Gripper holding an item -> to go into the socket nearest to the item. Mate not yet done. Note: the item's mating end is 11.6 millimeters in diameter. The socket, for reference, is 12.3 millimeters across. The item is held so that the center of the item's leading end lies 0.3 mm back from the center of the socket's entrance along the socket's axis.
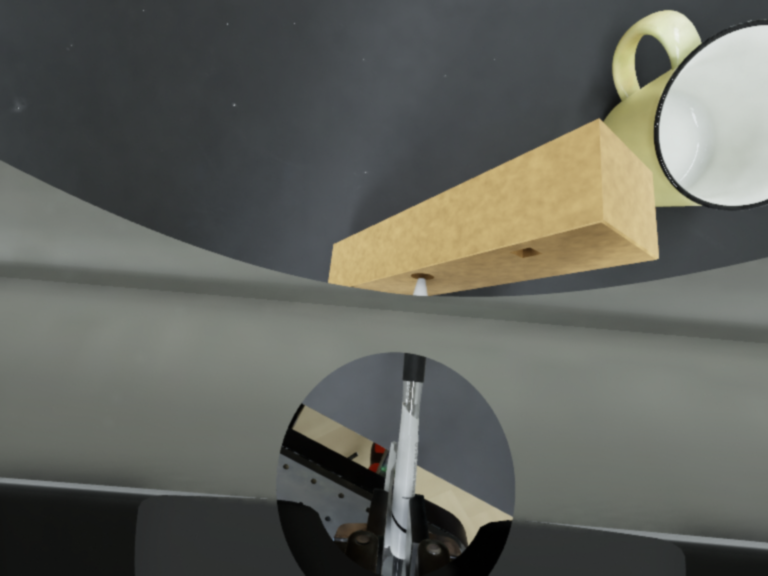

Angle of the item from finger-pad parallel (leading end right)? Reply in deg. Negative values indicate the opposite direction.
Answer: 0
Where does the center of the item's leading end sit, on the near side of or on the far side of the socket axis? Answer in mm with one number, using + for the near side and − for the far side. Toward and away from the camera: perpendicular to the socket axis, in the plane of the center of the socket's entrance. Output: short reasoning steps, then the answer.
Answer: Leading end at (421, 278), socket at (422, 276)
Gap along the axis ≈ 0.3 mm
Pushed straight in, it lands at (421, 278)
Its miss has a component of 1.7 px to the far side
Scale that way ≈ 0.5 px/mm
Offset = 1.7 / 0.5 = 3.4 mm
So: -3.4
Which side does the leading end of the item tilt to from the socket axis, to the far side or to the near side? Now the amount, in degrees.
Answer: near side, 1 deg
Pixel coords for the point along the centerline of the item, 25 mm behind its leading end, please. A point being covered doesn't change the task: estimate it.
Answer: (417, 325)
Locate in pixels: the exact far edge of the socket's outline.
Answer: (422, 279)
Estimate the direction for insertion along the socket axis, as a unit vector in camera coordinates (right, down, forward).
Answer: [0.10, -0.97, 0.23]
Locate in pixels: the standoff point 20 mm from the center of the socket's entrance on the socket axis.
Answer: (419, 314)
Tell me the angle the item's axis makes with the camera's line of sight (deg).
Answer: 76 deg
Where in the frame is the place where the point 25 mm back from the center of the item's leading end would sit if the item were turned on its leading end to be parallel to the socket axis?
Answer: (417, 325)
